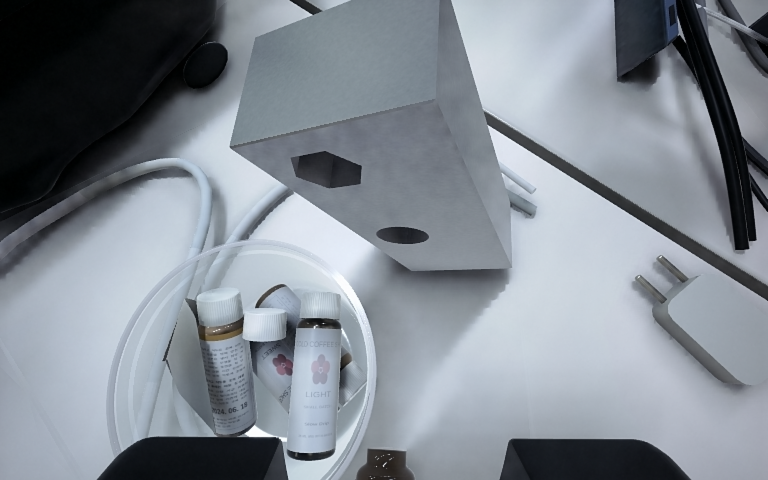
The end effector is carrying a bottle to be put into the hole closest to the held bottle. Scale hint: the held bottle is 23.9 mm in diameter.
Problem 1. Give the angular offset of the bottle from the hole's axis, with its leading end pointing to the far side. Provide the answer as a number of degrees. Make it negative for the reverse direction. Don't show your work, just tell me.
+5.4
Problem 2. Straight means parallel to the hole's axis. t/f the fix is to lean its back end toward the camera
false
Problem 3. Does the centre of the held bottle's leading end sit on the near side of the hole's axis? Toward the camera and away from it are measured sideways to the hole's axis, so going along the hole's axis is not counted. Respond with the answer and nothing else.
No
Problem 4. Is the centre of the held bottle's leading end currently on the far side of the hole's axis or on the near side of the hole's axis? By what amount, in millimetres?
6 mm to the far side
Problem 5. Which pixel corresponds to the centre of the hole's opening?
[402, 236]
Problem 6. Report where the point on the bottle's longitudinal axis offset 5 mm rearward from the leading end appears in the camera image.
[386, 463]
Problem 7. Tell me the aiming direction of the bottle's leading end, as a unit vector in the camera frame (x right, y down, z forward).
[0.06, -0.92, 0.39]
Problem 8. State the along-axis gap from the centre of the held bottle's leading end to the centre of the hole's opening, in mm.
90
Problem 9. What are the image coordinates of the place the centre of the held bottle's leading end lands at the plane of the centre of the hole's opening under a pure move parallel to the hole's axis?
[400, 240]
